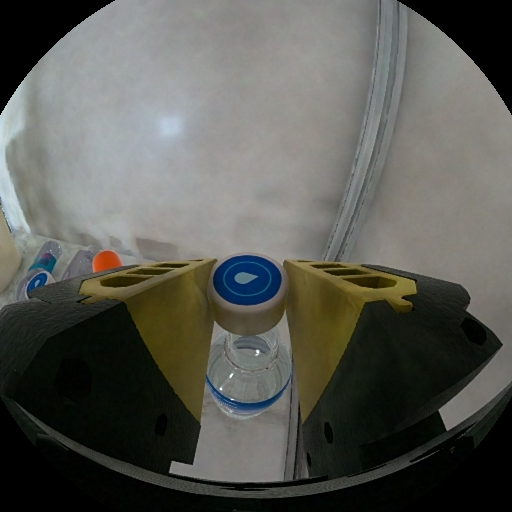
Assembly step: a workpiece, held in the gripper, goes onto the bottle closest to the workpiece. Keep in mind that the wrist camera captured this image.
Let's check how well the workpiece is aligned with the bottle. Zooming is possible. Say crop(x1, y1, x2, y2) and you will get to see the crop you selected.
crop(170, 220, 320, 370)
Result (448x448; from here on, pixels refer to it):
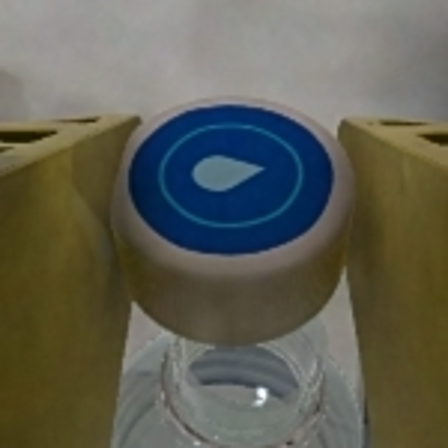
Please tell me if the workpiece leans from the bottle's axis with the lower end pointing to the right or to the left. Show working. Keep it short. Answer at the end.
Lower end at [231, 247]
10 mm back along its center line: [231, 200]
If it were straight, that would be at [236, 199]
The difference has a component of 5.7 px to the left
At about 8.01 px/mm, that's 5.7 / 8.01 = 0.7 mm
Its rear end leans asin(0.7 / 10) = 4° that way, so its lower end points to the right
=> Right
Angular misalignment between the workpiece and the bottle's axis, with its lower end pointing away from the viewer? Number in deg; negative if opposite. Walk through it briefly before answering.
Lower end at [231, 247]
10 mm back along its center line: [231, 200]
If it were straight, that would be at [236, 199]
The difference has a component of 1.3 px toward the viewer
At about 5.96 px/mm, that's 1.3 / 5.96 = 0.2 mm
Its rear end leans asin(0.2 / 10) = 1° that way, so its lower end points away from the viewer
=> 1
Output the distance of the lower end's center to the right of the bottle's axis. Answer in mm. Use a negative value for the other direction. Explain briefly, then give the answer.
Lower end at [231, 247], bottle at [251, 340]
Gap along the axis ≈ 22.7 mm
Pushed straight on, it lands at [223, 328]
Its miss has a component of 29.6 px to the left
Scale that way ≈ 6.06 px/mm
Offset = 29.6 / 6.06 = 4.9 mm
=> -4.9
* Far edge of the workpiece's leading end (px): [245, 167]
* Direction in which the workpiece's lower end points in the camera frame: [-0.02, 0.76, 0.65]
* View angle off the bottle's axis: 29 degrees
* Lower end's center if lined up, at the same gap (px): [266, 261]
